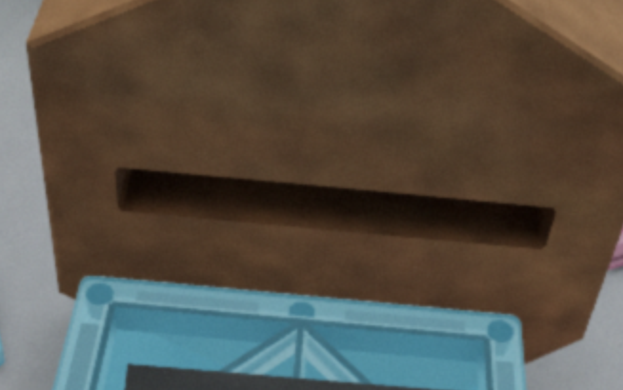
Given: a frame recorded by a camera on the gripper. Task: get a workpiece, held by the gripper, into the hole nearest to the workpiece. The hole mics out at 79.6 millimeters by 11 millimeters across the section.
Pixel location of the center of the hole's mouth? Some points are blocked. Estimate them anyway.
(335, 209)
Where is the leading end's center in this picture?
(302, 304)
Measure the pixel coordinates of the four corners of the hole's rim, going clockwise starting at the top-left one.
(114, 166), (557, 207), (544, 249), (117, 210)
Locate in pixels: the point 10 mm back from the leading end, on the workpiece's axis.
(298, 350)
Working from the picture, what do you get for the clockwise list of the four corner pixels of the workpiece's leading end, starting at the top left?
(85, 272), (517, 312), (510, 334), (88, 295)
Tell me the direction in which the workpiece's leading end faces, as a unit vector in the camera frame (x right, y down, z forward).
[0.03, -0.72, 0.69]
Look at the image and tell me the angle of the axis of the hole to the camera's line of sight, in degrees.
43.9
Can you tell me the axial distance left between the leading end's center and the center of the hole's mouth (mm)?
21.1
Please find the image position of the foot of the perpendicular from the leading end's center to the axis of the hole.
(328, 295)
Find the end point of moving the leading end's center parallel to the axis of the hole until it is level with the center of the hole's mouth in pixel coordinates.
(310, 218)
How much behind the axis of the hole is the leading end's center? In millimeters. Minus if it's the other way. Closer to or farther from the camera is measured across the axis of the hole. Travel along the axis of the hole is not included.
2.8
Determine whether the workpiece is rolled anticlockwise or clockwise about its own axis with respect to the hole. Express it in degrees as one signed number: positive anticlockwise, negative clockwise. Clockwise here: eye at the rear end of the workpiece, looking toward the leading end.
-0.8
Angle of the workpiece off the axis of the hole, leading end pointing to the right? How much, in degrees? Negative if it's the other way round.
-0.3
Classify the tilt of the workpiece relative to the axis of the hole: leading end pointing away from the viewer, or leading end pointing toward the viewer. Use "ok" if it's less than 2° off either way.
ok
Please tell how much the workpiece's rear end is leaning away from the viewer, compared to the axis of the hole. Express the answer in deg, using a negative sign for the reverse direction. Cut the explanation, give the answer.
1.4
